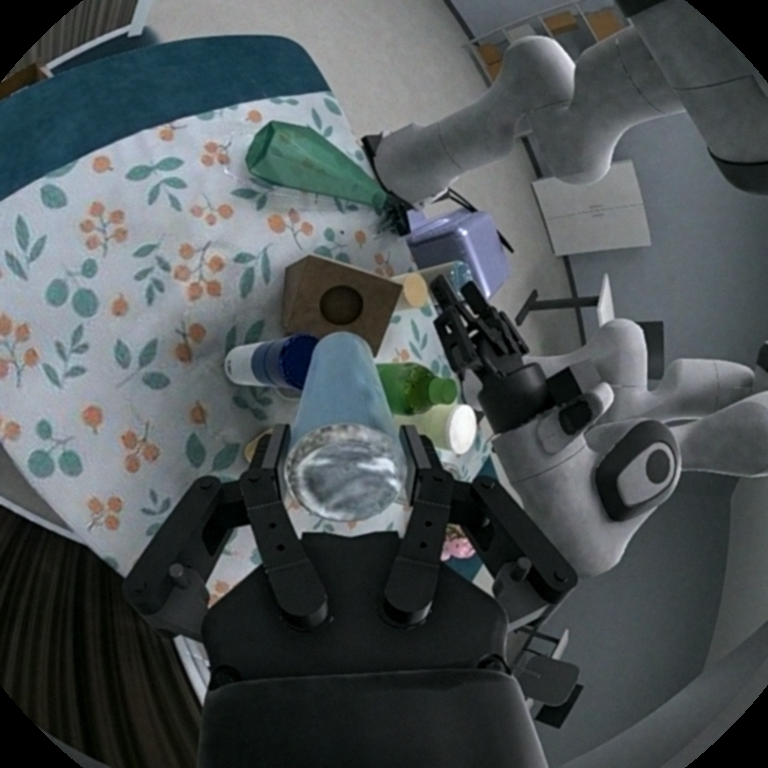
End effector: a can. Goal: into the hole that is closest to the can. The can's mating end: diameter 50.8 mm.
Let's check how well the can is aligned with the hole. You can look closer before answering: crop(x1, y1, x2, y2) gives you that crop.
crop(170, 220, 480, 530)
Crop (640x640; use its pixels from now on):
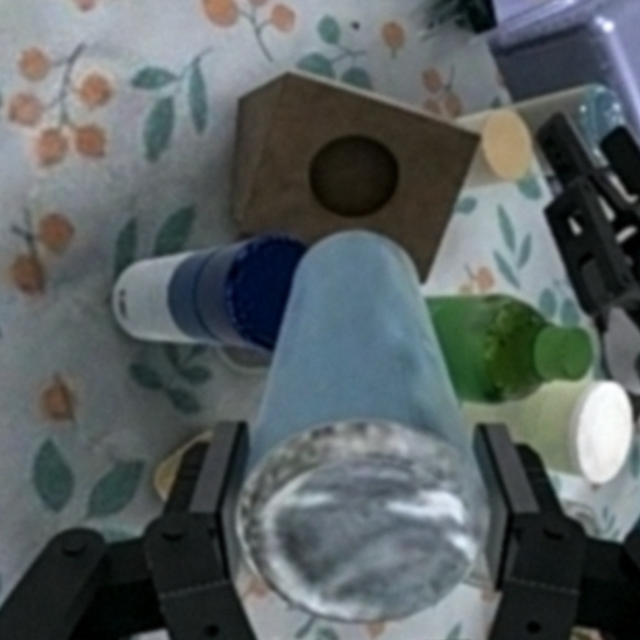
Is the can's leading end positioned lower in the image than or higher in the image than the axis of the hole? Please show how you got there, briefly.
Leading end at [356, 292], hole at [353, 182]
Gap along the axis ≈ 117.7 mm
Pushed straight in, it lands at [353, 218]
Its miss has a component of 35.8 px toward the bottom of the picture
Scale that way ≈ 1.75 px/mm
Offset = 35.8 / 1.75 = 20.5 mm
=> Lower
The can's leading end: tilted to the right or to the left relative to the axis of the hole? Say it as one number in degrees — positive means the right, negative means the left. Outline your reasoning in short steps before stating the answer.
Leading end at [356, 292]
50 mm back along its center line: [357, 344]
If it were straight, that would be at [358, 344]
The difference has a component of 0.9 px to the left
At about 3.0 px/mm, that's 0.9 / 3.0 = 0.3 mm
Its tail end leans asin(0.3 / 50) = 0° that way
=> 0
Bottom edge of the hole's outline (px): [355, 228]
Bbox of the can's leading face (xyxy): [292, 230, 418, 349]
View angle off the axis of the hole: 12°
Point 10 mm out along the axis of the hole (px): [354, 185]
